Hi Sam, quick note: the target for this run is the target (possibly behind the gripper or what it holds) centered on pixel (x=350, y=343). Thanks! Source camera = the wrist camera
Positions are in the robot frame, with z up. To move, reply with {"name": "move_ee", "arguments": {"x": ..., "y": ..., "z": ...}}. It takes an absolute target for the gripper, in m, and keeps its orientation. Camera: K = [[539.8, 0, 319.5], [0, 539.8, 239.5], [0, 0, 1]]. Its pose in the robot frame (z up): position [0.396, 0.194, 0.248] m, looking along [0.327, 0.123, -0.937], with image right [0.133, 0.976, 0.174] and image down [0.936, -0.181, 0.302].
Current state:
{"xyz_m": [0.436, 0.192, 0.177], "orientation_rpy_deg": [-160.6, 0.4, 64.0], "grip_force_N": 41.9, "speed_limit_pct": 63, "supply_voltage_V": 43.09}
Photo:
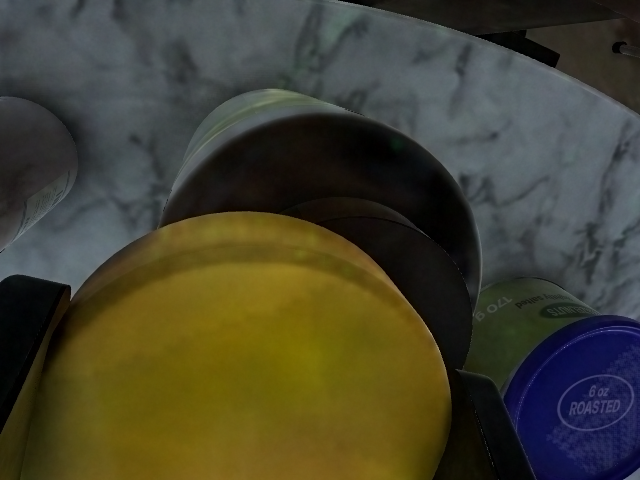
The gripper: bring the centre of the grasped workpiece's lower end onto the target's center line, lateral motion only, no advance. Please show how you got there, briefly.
Now at [0.436, 0.192, 0.177]
Move by [0.006, 0.020, 0.000]
x: 0.436 + 0.006 = 0.442
y: 0.192 + 0.020 = 0.212
z: 0.177 + 0.000 = 0.177
Final answer: {"name": "move_ee", "arguments": {"x": 0.442, "y": 0.212, "z": 0.177}}
